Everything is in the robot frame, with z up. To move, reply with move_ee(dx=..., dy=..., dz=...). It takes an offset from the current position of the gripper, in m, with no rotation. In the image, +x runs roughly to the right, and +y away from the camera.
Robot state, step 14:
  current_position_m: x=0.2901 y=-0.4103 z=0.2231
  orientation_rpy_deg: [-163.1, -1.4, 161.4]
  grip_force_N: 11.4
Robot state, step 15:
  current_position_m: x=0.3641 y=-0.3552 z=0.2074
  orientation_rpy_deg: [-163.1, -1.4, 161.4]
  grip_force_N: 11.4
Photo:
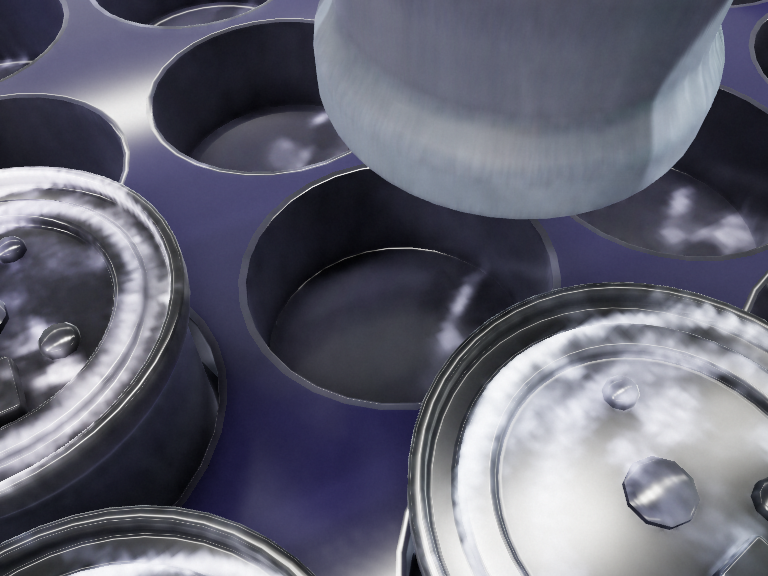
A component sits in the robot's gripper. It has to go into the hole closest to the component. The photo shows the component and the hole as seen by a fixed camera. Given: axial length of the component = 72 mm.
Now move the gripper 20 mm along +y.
move_ee(dx=0.0000, dy=0.0200, dz=0.0000)
